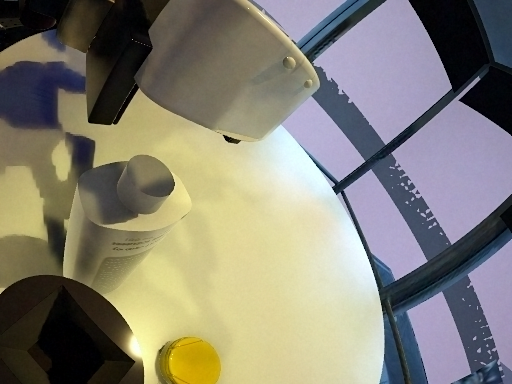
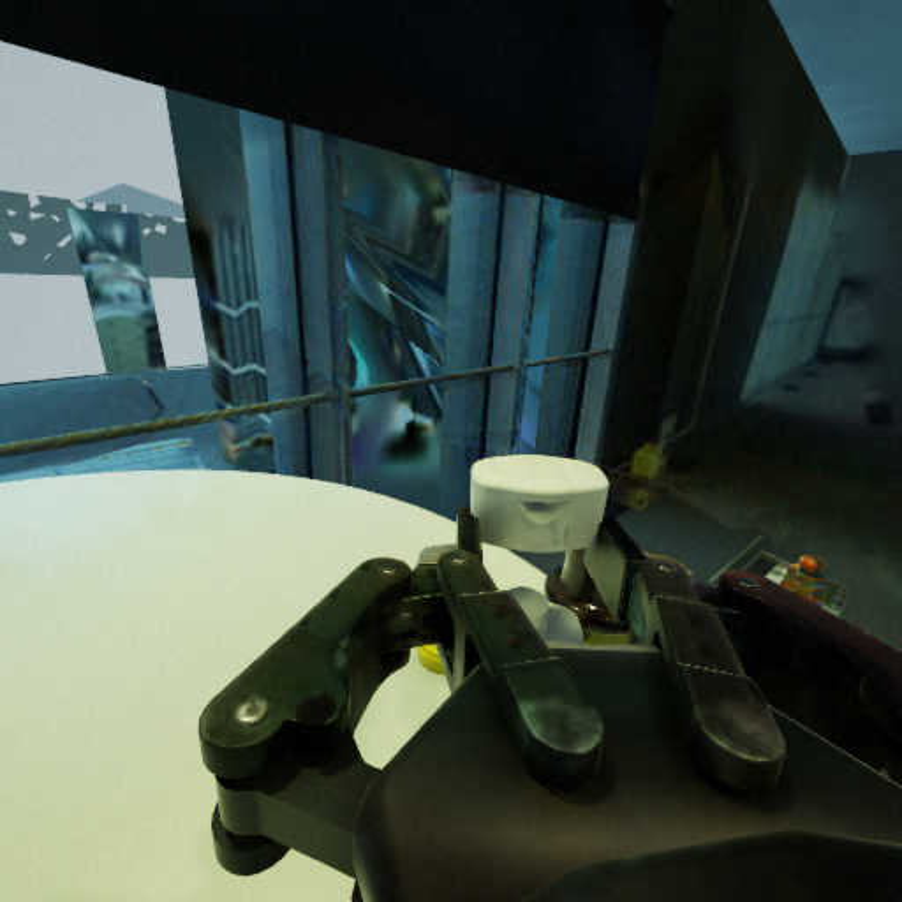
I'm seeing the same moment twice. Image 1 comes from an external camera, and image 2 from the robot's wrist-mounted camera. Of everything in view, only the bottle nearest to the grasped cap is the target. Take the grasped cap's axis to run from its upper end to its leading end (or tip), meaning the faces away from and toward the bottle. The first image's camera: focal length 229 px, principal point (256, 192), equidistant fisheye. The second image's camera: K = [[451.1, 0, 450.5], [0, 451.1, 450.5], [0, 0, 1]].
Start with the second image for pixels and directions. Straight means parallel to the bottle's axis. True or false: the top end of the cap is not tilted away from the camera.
True
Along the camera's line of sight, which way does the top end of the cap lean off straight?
Toward the camera
